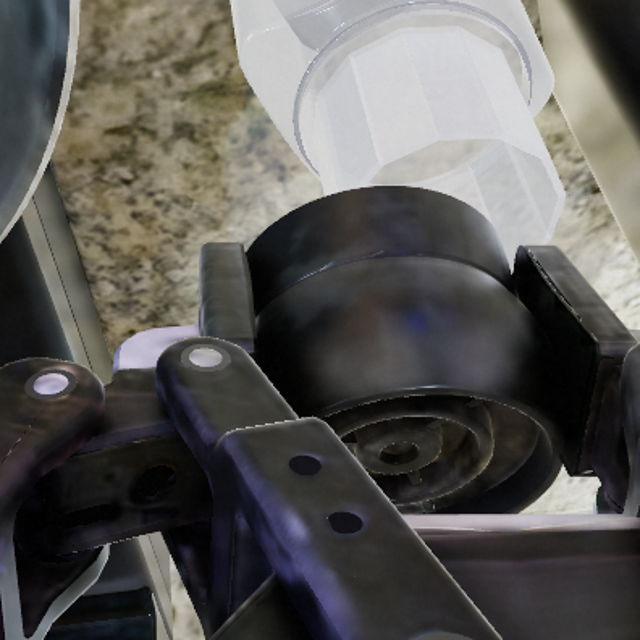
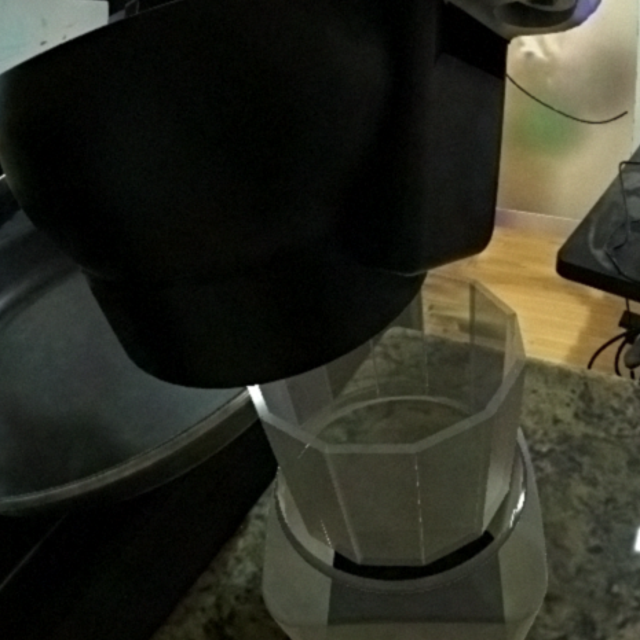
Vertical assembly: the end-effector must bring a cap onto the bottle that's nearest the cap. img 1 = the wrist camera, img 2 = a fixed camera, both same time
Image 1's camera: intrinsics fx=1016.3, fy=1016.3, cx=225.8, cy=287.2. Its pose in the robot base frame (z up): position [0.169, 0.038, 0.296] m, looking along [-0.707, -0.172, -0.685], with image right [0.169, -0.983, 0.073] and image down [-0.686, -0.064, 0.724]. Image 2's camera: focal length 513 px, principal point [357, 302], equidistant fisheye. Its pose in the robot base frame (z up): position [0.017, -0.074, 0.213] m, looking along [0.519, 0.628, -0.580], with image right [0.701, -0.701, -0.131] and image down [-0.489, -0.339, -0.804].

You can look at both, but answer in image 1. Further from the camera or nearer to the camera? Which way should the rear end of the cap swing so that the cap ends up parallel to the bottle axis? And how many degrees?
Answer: nearer, 2.1°
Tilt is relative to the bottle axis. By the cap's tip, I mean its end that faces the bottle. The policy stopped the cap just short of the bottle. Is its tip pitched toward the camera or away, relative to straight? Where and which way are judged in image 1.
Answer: Its tip is pitched toward the camera.
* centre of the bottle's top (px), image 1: [448, 221]
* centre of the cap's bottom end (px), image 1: [368, 282]
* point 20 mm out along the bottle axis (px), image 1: [475, 303]
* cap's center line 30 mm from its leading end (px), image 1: [394, 428]
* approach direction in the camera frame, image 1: [-0.07, -0.72, 0.69]
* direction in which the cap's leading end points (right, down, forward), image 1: [-0.05, -0.76, 0.65]
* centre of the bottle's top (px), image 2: [381, 340]
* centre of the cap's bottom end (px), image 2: [268, 271]
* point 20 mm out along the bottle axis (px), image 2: [364, 216]
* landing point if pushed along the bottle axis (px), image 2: [283, 325]
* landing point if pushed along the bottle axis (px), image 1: [358, 242]
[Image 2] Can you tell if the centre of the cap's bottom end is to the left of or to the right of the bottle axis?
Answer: left
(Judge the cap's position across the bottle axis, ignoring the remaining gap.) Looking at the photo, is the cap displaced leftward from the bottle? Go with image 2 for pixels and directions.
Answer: Yes
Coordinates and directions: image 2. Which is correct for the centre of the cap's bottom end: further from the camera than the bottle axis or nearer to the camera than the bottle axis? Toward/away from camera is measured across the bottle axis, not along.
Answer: further
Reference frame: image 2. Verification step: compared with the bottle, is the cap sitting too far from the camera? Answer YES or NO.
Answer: YES
